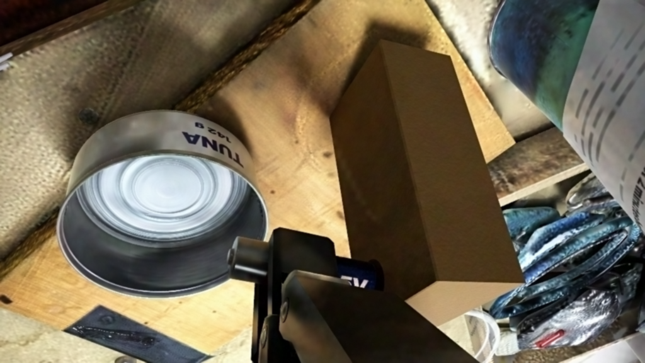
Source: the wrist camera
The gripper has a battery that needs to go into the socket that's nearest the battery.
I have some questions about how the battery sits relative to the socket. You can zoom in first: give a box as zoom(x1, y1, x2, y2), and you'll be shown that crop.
zoom(230, 113, 480, 363)
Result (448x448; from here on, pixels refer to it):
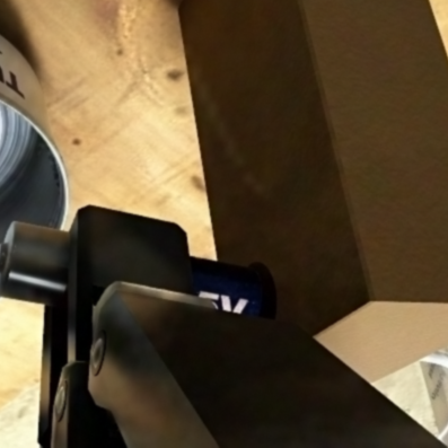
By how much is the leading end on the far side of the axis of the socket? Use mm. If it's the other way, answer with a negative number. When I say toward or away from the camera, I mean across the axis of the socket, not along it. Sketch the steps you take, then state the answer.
Leading end at [248, 303], socket at [256, 302]
Gap along the axis ≈ 4.9 mm
Pushed straight in, it lands at [269, 303]
Its miss has a component of 13.1 px to the near side
Scale that way ≈ 2.46 px/mm
Offset = 13.1 / 2.46 = 5.3 mm
Final answer: -5.3
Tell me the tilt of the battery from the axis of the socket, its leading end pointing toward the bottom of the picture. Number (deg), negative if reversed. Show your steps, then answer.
Leading end at [248, 303]
30 mm back along its center line: [103, 276]
If it were straight, that would be at [105, 300]
The difference has a component of 23.9 px toward the top of the picture
At about 5.43 px/mm, that's 23.9 / 5.43 = 4.4 mm
Its rear end leans asin(4.4 / 30) = 8° that way, so its leading end points toward the bottom of the picture
Final answer: 8
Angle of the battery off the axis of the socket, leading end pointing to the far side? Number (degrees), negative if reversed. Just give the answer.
-6
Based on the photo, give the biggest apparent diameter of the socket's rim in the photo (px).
81 px
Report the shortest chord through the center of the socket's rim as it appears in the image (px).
39 px
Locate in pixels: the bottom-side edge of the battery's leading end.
[243, 339]
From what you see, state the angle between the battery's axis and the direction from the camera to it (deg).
67°
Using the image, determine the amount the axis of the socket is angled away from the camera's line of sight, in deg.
61°
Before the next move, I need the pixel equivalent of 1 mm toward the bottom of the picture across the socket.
5.0
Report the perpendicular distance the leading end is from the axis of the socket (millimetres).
5.3 mm
